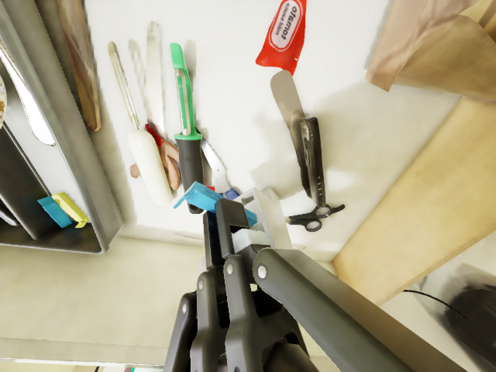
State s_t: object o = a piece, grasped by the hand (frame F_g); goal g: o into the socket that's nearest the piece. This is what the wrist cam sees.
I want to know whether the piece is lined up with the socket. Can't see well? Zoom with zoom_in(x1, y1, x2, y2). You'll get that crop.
zoom_in(180, 170, 290, 280)
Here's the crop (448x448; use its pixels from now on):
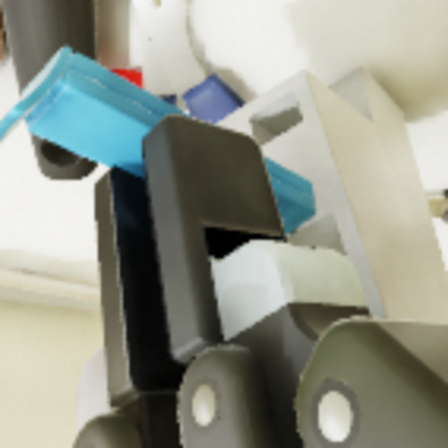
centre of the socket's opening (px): x=311, y=248
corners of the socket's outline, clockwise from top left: x=278, y=241, x=333, y=211, x=347, y=256, x=289, y=285
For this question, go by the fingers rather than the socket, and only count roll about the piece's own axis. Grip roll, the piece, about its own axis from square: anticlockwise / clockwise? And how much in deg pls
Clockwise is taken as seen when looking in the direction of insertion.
0°
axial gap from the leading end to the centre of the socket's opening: 17.4 mm
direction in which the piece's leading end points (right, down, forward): [0.73, 0.48, 0.49]
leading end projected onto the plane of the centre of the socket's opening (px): x=336, y=234
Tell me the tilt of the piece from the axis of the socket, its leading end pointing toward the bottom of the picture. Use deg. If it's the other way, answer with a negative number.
1
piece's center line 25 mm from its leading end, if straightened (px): x=215, y=175
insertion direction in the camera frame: [0.57, 0.44, 0.70]
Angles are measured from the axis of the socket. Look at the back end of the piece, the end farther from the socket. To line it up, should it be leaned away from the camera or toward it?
Toward it
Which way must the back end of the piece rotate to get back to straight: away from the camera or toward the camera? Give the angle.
Toward the camera, 15°
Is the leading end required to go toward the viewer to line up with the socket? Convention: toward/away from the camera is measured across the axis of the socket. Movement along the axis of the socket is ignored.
no
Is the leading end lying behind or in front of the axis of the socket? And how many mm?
4.7 mm in front
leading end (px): x=293, y=213
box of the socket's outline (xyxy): [278, 211, 347, 285]
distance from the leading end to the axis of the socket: 6.9 mm
